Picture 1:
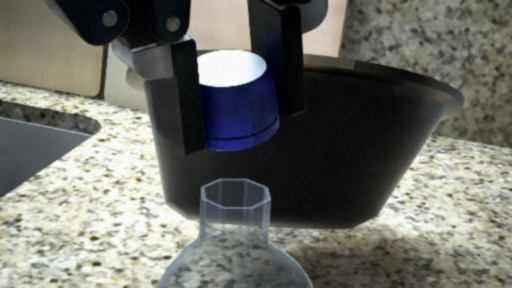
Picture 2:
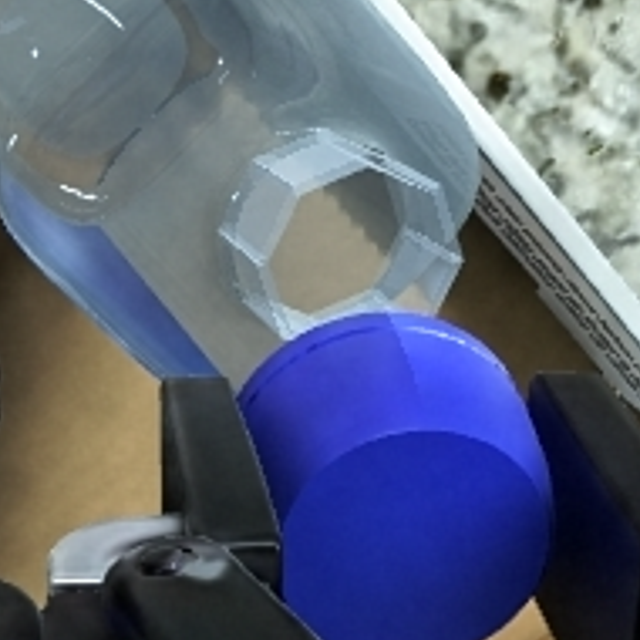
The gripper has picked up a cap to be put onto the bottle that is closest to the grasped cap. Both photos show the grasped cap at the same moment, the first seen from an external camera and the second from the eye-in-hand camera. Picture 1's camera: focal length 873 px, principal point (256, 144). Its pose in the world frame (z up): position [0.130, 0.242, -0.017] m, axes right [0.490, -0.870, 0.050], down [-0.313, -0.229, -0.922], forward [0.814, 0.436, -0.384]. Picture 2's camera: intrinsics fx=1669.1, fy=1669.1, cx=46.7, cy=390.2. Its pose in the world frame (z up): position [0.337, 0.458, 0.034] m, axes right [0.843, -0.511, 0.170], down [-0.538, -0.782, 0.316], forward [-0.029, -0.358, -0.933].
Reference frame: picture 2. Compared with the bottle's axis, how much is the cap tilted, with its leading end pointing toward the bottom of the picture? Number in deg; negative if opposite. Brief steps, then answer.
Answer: Leading end at (369, 448)
20 mm back along its center line: (410, 543)
If it were straight, that would be at (445, 523)
The difference has a component of 18.6 px toward the bottom of the picture
At about 9.92 px/mm, that's 18.6 / 9.92 = 1.9 mm
Its tail end leans asin(1.9 / 20) = 5° that way, so its leading end points toward the top of the picture
So: -5
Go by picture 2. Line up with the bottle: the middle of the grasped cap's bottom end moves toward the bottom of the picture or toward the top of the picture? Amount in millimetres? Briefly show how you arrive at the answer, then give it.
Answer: Leading end at (369, 448), bottle at (361, 261)
Gap along the axis ≈ 31.0 mm
Pushed straight on, it lands at (280, 359)
Its miss has a component of 95.1 px toward the bottom of the picture
Scale that way ≈ 7.99 px/mm
Offset = 95.1 / 7.99 = 11.9 mm
So: 11.9 mm up
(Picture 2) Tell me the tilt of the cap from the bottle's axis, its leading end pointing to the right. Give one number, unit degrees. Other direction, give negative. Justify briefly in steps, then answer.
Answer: Leading end at (369, 448)
20 mm back along its center line: (410, 543)
If it were straight, that would be at (445, 523)
The difference has a component of 32.5 px to the left
At about 10.23 px/mm, that's 32.5 / 10.23 = 3.2 mm
Its tail end leans asin(3.2 / 20) = 9° that way, so its leading end points to the right
So: 9
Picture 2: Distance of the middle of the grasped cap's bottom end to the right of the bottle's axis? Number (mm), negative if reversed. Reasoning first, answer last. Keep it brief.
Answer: Leading end at (369, 448), bottle at (361, 261)
Gap along the axis ≈ 31.0 mm
Pushed straight on, it lands at (280, 359)
Its miss has a component of 75.5 px to the left
Scale that way ≈ 7.96 px/mm
Offset = 75.5 / 7.96 = 9.5 mm
So: -9.5
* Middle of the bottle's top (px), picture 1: (235, 193)
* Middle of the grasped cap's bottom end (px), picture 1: (230, 126)
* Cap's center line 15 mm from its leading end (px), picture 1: (228, 85)
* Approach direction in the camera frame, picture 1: [-0.05, 0.92, 0.38]
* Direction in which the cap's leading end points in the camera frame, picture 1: [0.04, 0.85, 0.53]
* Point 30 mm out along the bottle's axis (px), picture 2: (461, 331)
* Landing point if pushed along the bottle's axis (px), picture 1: (227, 212)
